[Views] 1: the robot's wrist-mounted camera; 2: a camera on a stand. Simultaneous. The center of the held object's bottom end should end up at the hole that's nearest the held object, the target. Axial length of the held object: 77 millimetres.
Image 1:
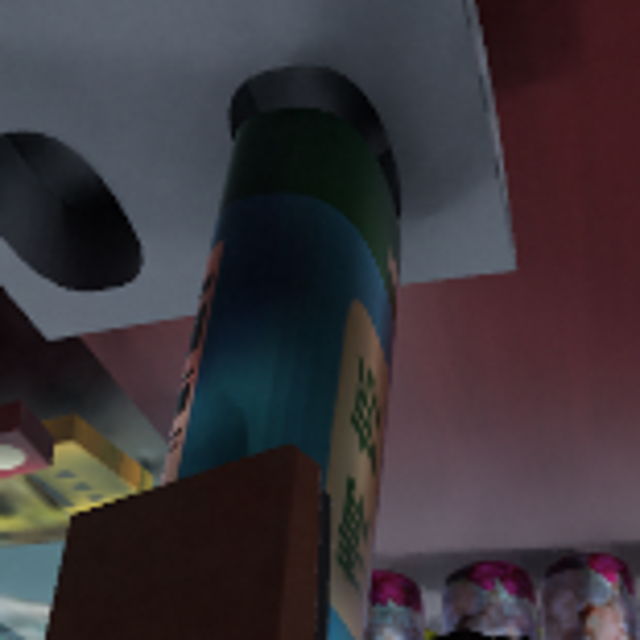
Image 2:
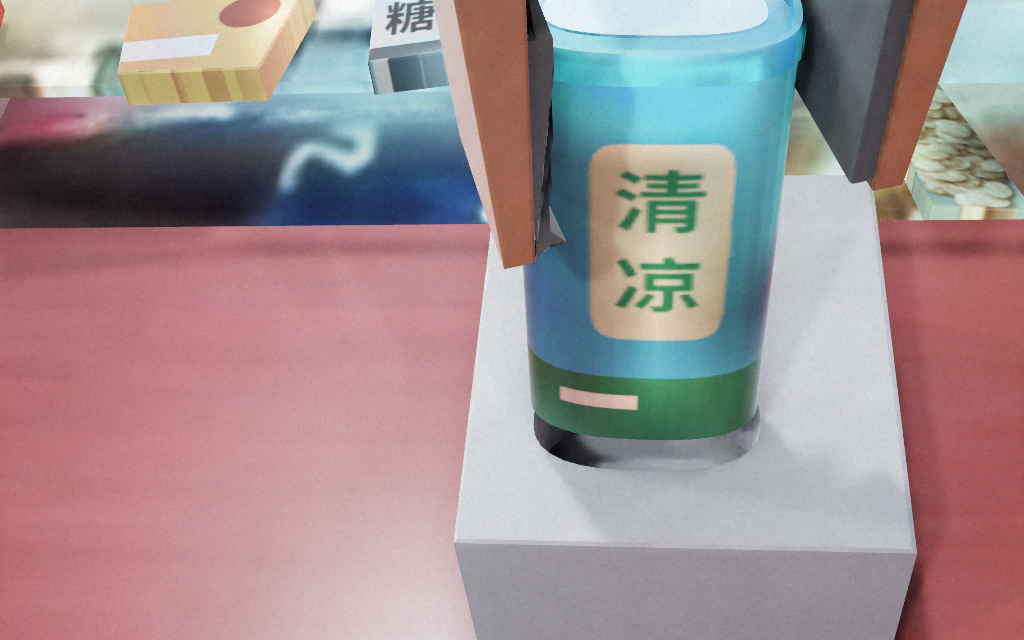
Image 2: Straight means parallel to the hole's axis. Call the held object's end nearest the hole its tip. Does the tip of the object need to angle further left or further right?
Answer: Further right
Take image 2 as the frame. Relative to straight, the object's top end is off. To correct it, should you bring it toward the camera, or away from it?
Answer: toward
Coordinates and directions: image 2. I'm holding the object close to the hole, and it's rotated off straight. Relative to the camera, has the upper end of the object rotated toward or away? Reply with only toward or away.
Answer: away
